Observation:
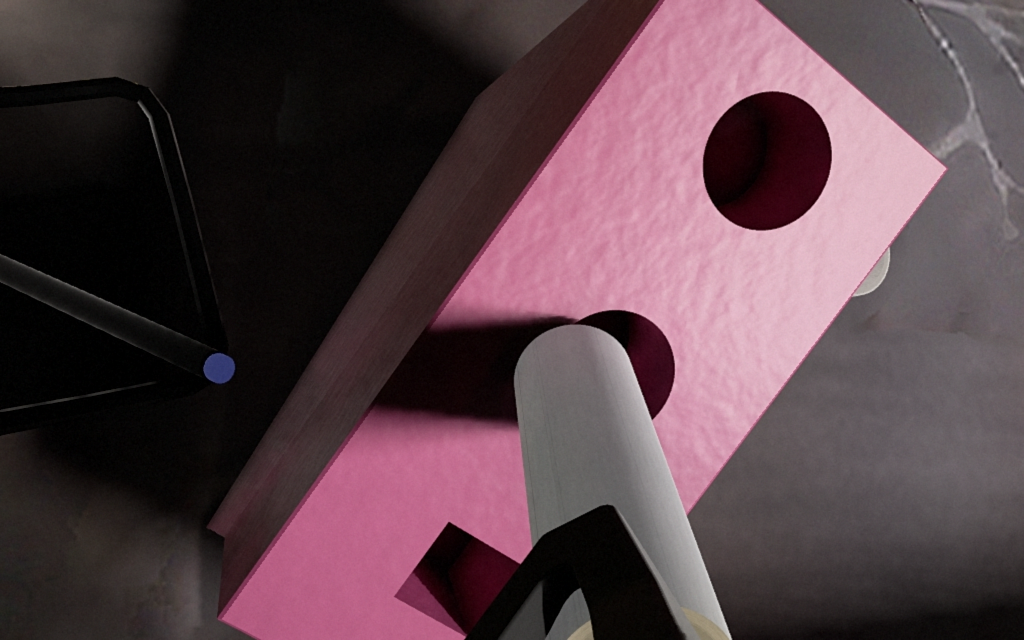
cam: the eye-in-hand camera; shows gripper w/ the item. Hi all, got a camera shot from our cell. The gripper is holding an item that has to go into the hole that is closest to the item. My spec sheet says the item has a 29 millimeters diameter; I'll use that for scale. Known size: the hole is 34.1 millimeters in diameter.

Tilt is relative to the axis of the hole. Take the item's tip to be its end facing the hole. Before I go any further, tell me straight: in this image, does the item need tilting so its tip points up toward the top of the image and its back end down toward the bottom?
No
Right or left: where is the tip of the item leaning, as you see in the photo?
right
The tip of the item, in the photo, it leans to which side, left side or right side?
right
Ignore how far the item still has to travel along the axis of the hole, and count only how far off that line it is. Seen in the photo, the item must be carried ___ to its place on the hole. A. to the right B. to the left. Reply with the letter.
A
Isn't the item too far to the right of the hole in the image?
No
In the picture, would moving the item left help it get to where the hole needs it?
No
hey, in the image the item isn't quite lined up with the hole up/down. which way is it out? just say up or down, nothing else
up
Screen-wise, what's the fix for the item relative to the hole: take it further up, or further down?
Take it further down on the screen.
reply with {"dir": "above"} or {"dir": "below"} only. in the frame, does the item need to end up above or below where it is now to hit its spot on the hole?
{"dir": "below"}
